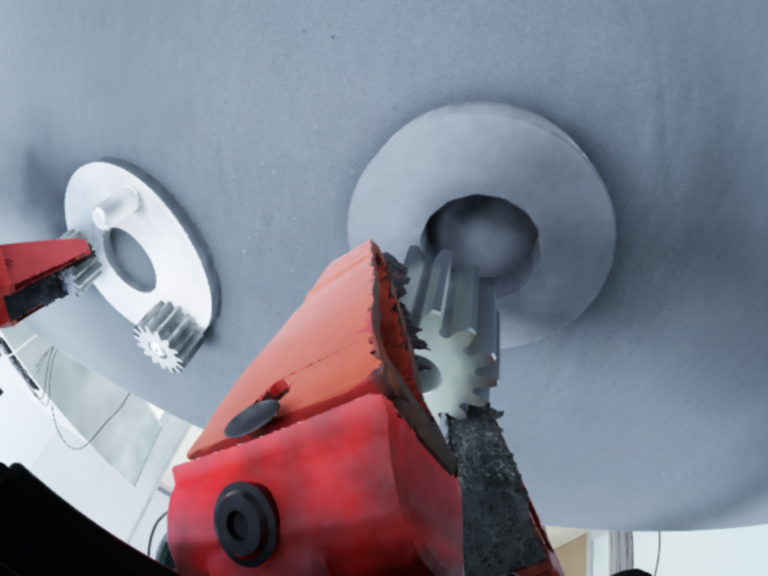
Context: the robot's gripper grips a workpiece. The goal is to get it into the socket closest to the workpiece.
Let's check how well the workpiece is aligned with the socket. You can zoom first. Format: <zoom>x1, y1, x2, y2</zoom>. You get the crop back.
<zoom>260, 70, 630, 440</zoom>
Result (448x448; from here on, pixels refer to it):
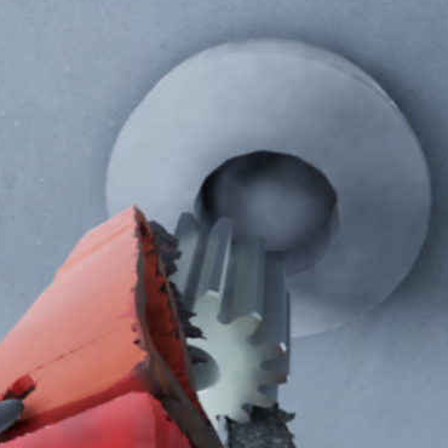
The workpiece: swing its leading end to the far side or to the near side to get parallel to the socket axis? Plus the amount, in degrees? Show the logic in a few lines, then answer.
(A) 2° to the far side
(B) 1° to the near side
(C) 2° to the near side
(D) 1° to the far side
Leading end at (199, 290)
10 mm back along its center line: (193, 318)
If it were straight, that would be at (192, 319)
The difference has a component of 0.9 px to the near side
At about 3.22 px/mm, that's 0.9 / 3.22 = 0.3 mm
Its back end leans asin(0.3 / 10) = 2° that way, so its leading end points to the far side
Answer: C
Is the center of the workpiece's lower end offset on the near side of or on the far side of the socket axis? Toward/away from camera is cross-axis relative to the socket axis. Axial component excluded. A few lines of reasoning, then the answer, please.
Leading end at (199, 290), socket at (267, 220)
Gap along the axis ≈ 33.7 mm
Pushed straight in, it lands at (217, 216)
Its miss has a component of 3.5 px to the far side
Scale that way ≈ 2.91 px/mm
Offset = 3.5 / 2.91 = 1.2 mm
Answer: Far side
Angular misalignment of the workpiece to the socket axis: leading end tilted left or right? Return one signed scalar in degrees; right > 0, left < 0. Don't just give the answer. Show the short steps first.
Leading end at (199, 290)
10 mm back along its center line: (193, 318)
If it were straight, that would be at (192, 319)
The difference has a component of 0.6 px right
At about 4.53 px/mm, that's 0.6 / 4.53 = 0.1 mm
Its back end leans asin(0.1 / 10) = 1° that way, so its leading end points left
Answer: -1
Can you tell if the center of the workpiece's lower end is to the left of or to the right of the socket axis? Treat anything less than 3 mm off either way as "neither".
Left
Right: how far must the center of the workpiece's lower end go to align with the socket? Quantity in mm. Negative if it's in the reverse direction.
14.7
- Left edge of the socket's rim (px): (193, 209)
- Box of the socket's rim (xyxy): [193, 150, 341, 278]
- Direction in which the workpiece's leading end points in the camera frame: [0.23, -0.58, 0.78]
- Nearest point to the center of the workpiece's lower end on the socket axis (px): (261, 296)
